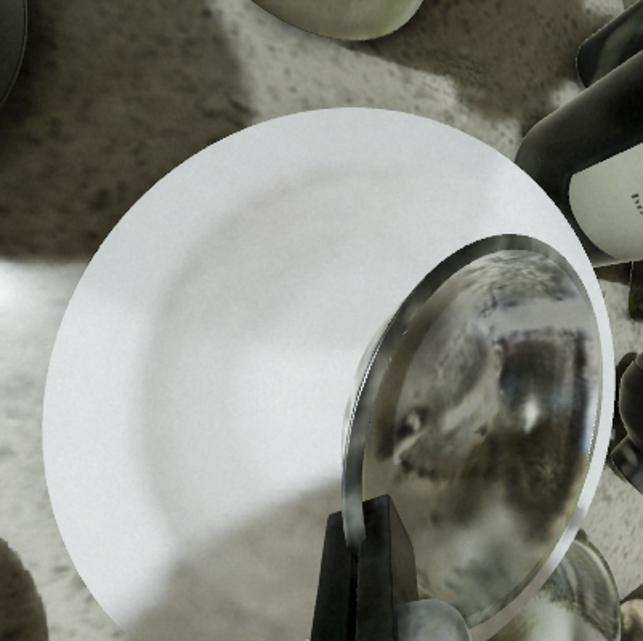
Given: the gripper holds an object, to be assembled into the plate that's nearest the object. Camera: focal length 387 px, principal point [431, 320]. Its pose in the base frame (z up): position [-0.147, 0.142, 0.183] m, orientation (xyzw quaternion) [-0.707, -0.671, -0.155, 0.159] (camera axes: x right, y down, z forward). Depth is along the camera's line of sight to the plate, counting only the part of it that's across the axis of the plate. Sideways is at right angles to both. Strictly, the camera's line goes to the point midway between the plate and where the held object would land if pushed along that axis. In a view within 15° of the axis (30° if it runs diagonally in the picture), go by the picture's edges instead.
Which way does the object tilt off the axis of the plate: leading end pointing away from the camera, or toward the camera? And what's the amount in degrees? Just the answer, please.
Toward, 17.0°
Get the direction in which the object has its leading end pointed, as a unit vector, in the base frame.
[-0.12, -0.27, -0.96]
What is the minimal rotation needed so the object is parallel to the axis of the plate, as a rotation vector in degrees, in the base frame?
[16, -7, 0]
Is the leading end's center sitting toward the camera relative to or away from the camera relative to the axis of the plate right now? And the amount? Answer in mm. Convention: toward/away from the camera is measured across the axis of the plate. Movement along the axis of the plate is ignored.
Away, 1 mm
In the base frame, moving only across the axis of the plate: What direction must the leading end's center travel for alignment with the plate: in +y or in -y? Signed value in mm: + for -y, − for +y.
1
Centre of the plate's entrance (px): [418, 394]
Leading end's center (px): [443, 403]
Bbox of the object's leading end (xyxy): [353, 300, 507, 507]
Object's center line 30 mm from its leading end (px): [511, 427]
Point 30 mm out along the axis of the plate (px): [454, 408]
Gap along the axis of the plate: 21 mm
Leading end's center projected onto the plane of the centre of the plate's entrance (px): [420, 394]
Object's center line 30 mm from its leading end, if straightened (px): [490, 421]
